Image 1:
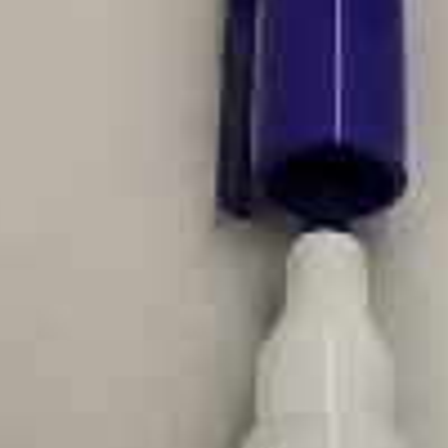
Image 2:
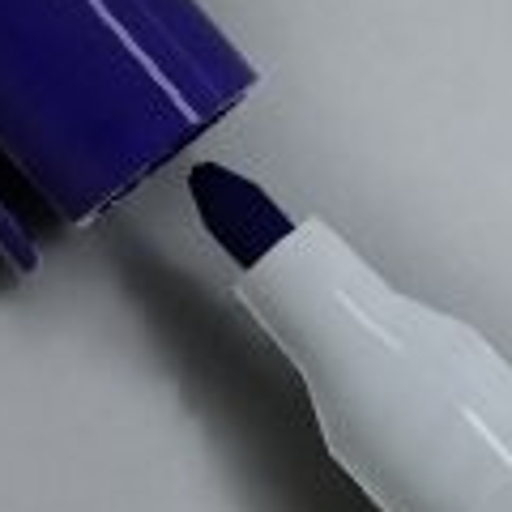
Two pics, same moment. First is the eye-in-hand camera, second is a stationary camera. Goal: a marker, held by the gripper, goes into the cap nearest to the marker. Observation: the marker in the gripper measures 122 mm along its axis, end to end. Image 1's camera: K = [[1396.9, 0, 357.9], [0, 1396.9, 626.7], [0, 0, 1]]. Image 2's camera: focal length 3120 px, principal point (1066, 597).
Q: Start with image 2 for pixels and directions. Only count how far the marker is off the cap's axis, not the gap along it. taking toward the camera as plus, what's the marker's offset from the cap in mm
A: +2 mm
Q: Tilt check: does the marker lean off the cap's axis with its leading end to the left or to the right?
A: left
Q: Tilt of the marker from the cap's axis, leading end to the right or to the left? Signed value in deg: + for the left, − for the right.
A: 2.1
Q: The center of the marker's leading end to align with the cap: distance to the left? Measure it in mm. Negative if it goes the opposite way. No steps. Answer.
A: 1
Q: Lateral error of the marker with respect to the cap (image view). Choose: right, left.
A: Right
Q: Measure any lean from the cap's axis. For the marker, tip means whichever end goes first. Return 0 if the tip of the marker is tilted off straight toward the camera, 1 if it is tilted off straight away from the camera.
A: 1
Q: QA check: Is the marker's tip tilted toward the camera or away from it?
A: The tip is tilted 4.7° away from the camera.
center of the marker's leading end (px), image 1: (327, 187)
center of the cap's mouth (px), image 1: (329, 184)
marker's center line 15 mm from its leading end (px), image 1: (325, 320)
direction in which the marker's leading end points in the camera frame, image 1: [0.01, -0.95, 0.32]
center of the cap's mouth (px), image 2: (169, 155)
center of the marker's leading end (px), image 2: (193, 165)
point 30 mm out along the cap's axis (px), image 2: (470, 505)
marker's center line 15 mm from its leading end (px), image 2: (353, 338)
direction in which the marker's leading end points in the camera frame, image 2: [-0.66, -0.74, -0.17]
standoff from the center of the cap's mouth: 2 mm
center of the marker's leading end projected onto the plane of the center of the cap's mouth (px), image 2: (177, 146)
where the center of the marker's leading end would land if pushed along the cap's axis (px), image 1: (328, 173)
